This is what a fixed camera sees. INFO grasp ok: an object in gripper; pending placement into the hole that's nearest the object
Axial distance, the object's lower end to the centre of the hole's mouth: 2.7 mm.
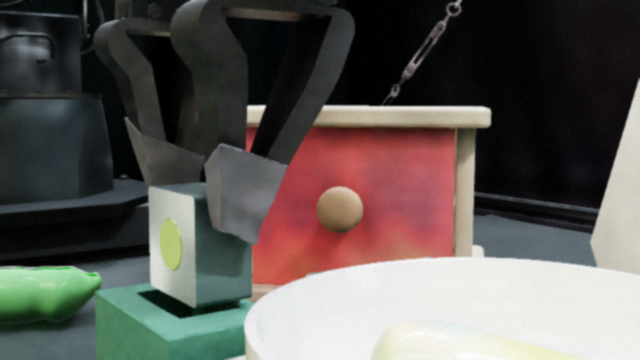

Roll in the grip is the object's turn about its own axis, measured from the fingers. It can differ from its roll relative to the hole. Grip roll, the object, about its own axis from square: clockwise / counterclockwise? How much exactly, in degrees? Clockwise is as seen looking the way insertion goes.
1.9 deg counterclockwise
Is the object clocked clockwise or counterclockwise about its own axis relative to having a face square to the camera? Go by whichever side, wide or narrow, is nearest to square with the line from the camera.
counterclockwise
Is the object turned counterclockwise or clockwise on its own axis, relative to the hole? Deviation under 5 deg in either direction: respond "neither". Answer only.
neither
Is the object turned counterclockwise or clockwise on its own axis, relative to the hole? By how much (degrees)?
0.6 deg counterclockwise
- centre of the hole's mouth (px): [186, 299]
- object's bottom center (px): [199, 292]
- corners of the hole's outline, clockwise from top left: [134, 292], [192, 283], [242, 307], [179, 319]
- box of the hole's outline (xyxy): [134, 283, 242, 319]
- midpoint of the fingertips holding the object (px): [204, 237]
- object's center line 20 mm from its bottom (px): [198, 236]
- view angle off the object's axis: 75.2 deg
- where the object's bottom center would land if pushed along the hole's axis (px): [199, 299]
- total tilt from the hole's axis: 0.2 deg
